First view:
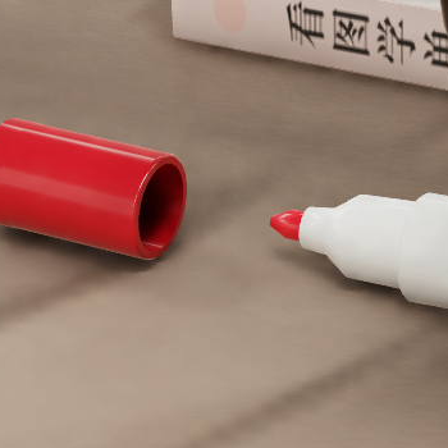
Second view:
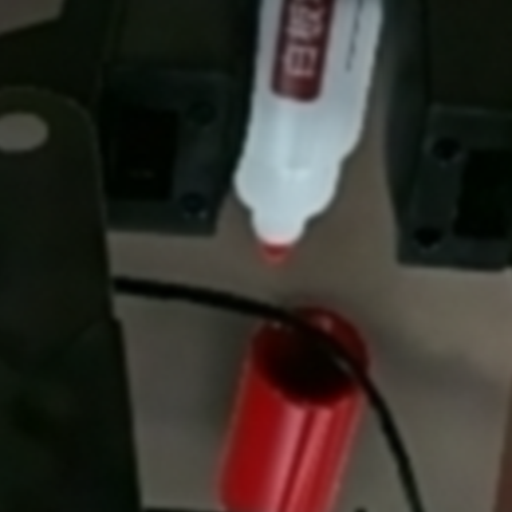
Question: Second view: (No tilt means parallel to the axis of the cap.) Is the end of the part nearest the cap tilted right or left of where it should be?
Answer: right
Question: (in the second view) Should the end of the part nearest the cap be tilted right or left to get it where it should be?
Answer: left
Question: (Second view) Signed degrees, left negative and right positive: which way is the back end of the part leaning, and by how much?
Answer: -3°
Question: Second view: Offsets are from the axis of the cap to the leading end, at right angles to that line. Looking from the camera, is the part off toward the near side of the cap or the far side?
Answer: Far side
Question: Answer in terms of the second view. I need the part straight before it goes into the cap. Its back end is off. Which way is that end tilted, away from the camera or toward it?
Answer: Toward the camera.
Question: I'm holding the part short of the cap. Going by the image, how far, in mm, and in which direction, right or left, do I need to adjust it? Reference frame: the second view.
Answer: 8.2 mm, right
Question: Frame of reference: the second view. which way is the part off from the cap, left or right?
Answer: left
